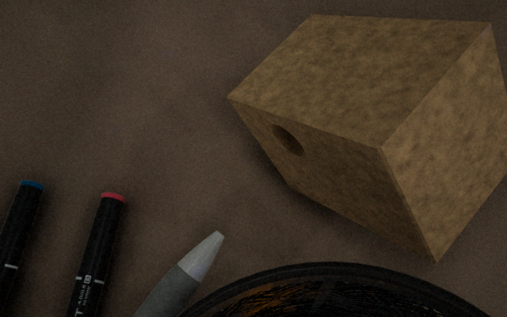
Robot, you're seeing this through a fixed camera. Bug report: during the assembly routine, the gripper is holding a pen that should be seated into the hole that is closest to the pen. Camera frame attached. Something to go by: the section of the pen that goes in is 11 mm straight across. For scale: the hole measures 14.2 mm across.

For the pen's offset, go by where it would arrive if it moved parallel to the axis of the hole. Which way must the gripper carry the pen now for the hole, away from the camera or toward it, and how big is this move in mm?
Toward the camera, 8.3 mm.
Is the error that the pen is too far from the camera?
Yes
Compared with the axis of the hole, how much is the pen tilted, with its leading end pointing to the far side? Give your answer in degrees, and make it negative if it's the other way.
-4.3
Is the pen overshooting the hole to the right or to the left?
right
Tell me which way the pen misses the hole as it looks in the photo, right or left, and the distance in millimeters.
Right, 4.7 millimeters
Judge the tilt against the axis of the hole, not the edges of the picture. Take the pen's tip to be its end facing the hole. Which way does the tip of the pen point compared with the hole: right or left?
Left
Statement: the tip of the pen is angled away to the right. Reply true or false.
false
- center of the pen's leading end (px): (220, 233)
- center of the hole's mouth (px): (287, 140)
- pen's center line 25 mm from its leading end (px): (169, 297)
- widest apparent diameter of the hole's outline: 45 px
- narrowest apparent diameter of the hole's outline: 14 px
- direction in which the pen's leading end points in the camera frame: [0.62, -0.76, 0.16]
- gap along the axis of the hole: 35.1 mm
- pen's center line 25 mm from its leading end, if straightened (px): (164, 294)
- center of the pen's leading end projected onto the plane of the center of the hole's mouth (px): (293, 156)
